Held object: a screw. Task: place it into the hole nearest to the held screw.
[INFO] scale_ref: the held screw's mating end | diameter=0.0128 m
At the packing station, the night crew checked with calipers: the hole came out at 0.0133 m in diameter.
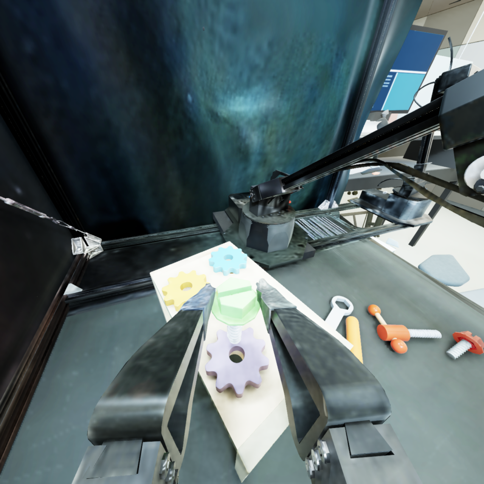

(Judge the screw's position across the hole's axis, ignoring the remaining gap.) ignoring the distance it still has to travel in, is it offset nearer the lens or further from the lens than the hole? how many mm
further from the lens, 9 mm
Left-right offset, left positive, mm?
2 mm
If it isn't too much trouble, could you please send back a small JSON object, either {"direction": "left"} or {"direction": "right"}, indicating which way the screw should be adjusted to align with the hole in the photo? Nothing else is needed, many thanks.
{"direction": "right"}
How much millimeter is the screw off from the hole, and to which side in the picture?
2 mm to the left
